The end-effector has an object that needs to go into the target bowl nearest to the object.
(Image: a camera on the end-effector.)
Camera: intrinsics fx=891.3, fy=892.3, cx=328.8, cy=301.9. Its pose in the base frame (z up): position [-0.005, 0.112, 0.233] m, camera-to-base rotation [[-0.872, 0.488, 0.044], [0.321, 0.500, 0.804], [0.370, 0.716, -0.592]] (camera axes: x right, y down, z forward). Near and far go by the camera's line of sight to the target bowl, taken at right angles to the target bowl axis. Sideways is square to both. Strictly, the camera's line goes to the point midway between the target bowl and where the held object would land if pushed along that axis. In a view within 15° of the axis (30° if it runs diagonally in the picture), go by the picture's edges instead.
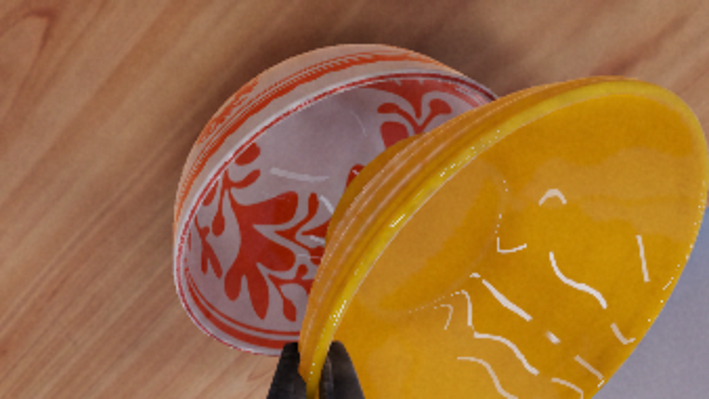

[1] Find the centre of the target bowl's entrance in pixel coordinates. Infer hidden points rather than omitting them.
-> (357, 234)
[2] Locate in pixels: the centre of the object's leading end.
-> (406, 218)
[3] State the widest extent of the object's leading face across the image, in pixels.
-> 197 px
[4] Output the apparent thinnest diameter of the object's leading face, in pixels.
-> 123 px
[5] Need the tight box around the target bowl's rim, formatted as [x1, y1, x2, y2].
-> [184, 79, 517, 352]
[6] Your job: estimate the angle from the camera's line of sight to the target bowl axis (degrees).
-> 51 degrees
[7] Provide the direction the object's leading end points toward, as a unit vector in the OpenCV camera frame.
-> [-0.53, -0.57, 0.63]
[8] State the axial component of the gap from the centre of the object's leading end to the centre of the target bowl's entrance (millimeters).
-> 14.1 mm
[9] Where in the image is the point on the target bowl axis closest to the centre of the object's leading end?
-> (376, 265)
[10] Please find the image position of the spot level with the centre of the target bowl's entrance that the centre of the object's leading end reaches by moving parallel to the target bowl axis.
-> (386, 187)
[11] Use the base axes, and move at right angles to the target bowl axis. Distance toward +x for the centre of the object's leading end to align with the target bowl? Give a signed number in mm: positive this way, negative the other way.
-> +13.8
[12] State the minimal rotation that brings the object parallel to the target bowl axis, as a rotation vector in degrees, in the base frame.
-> [-3, 12, 0]
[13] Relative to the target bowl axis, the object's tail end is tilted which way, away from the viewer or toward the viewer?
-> Toward
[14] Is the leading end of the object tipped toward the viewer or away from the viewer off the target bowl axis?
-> Away
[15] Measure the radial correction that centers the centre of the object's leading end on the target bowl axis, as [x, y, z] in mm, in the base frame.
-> [13.8, 12.5, 0.0]
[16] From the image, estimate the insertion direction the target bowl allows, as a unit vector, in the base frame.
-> [0.00, 0.00, -1.00]
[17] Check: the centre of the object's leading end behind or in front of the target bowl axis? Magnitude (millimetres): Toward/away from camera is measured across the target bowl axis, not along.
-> In front, 11.6 mm
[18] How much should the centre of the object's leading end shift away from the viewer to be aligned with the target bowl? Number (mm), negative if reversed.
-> +11.6
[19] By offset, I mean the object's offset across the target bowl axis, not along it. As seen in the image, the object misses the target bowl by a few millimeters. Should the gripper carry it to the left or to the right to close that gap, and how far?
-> To the left, 14.5 mm
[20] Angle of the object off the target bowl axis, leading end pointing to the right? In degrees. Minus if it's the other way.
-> -12
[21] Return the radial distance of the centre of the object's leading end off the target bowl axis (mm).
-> 18.6 mm
